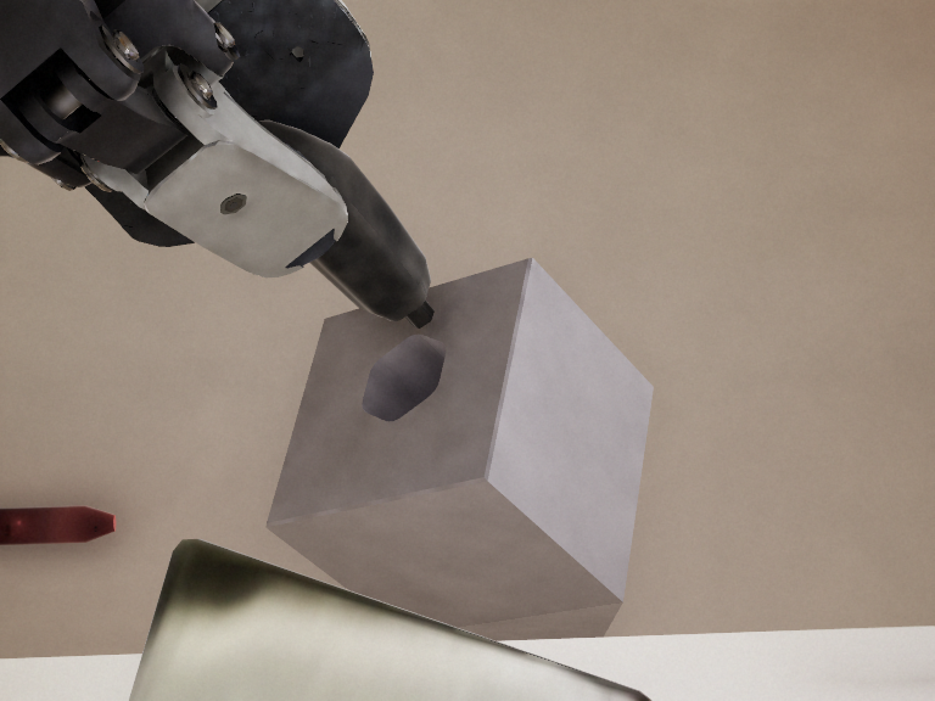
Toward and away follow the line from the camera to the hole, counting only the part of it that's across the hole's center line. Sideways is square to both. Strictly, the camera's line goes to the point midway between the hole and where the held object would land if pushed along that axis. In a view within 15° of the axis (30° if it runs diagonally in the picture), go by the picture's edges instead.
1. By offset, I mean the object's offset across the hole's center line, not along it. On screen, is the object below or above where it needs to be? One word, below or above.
above
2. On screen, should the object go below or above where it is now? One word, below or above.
below
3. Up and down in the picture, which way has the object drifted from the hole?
Up
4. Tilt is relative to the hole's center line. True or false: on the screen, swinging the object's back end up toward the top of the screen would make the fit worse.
True
